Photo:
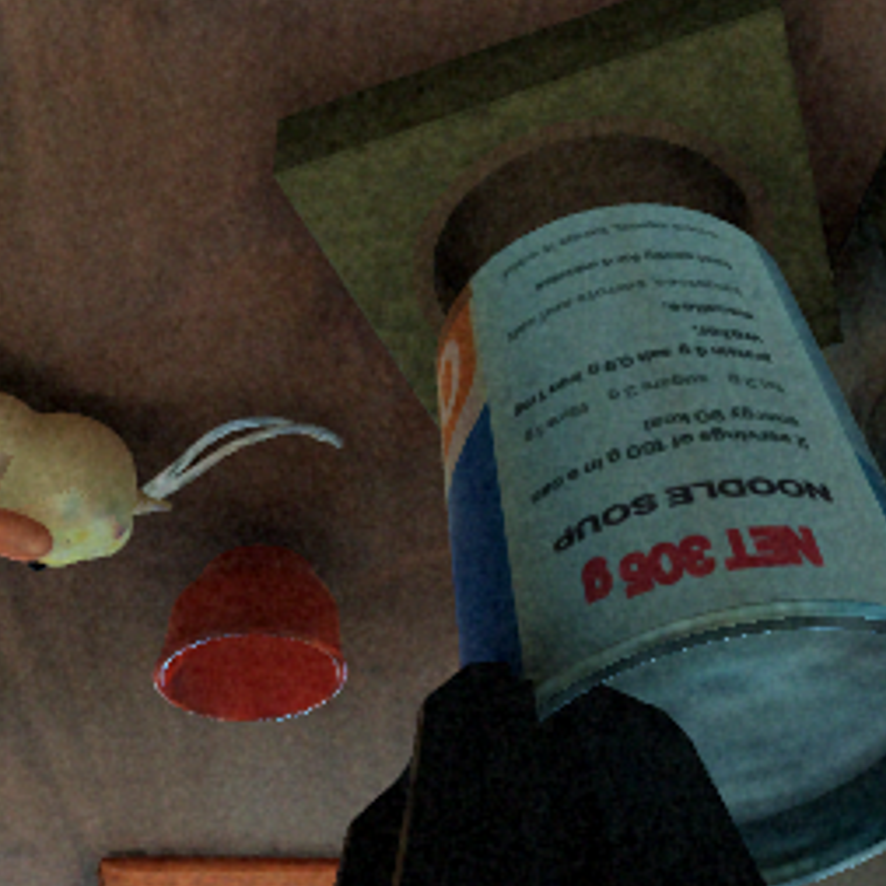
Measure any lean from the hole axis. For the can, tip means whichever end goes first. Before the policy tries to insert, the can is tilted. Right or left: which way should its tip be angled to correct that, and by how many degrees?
Right, 2.5 degrees
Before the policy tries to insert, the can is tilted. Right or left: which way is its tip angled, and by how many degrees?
Left, 2.5 degrees
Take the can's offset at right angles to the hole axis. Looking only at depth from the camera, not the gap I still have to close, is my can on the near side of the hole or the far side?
It's on the near side.
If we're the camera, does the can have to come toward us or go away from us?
away from us
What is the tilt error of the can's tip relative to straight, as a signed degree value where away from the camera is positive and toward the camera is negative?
+6.0°
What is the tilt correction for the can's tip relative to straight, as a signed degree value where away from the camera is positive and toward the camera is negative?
-6.0°
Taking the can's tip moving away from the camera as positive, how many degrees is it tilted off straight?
6.0°
